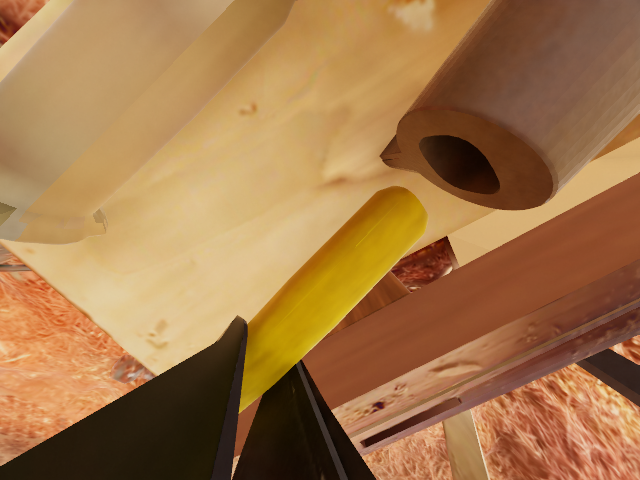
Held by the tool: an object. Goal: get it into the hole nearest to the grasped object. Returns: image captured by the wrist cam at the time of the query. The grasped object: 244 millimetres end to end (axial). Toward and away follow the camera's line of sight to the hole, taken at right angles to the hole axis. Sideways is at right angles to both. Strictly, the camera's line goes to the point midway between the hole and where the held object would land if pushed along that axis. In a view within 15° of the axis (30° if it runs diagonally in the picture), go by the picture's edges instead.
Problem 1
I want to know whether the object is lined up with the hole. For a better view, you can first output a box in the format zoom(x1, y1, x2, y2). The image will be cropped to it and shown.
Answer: zoom(170, 80, 540, 450)
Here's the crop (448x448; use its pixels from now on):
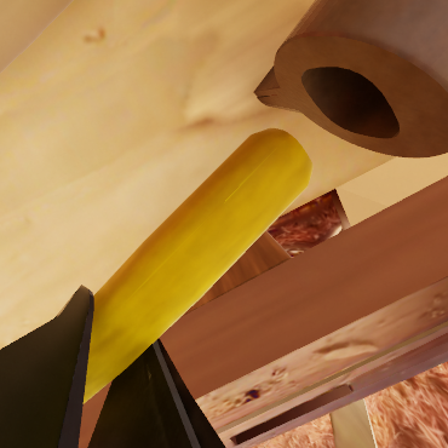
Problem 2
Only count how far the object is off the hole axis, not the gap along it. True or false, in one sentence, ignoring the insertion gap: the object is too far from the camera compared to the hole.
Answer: True, it is too far from the camera.
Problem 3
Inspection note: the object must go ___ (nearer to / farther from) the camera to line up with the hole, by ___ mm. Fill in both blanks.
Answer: Nearer to, 10 mm
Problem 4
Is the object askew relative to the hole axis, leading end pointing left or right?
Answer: Right
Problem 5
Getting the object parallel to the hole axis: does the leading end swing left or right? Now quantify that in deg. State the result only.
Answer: 4° left
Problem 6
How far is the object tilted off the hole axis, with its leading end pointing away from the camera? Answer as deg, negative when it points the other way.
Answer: 8
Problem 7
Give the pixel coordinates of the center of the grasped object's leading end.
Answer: (292, 147)
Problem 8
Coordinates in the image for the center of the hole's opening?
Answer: (346, 105)
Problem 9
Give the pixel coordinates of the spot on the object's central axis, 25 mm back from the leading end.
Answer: (234, 205)
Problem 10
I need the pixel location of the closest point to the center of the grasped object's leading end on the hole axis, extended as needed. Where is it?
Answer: (309, 147)
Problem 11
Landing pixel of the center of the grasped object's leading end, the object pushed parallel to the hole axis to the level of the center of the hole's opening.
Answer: (322, 111)
